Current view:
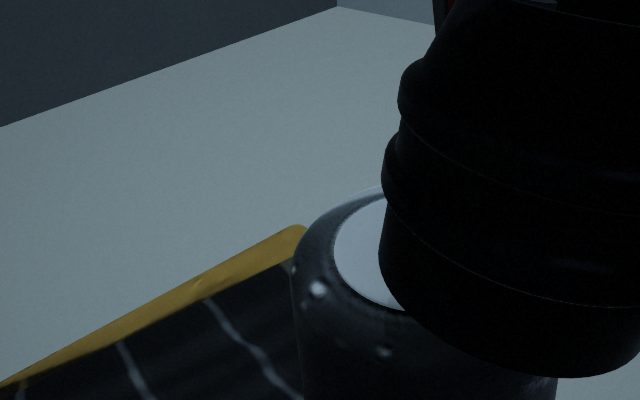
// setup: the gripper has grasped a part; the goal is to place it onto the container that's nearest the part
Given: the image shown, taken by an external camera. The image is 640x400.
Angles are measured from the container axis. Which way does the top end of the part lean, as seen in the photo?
Right

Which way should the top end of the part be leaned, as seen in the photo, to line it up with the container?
Left

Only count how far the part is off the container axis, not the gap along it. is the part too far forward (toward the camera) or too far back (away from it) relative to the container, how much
too far forward, 20.3 mm

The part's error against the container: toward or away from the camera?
Toward

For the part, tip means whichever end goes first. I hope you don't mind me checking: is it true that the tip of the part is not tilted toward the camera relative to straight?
No

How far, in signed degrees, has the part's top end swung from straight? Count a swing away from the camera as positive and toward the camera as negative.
+6°

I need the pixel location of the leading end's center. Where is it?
(505, 275)

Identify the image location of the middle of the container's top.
(421, 244)

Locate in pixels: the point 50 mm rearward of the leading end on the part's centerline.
(583, 61)

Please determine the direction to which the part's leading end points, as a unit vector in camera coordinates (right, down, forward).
[-0.10, 0.85, 0.52]

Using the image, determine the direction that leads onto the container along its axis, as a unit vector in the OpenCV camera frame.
[0.12, 0.81, 0.57]

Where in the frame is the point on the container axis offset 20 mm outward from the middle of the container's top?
(420, 185)

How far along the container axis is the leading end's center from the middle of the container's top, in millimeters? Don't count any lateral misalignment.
9.4 mm

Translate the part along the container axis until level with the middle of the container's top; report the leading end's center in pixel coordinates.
(502, 303)

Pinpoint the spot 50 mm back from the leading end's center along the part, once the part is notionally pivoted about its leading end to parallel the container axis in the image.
(527, 68)
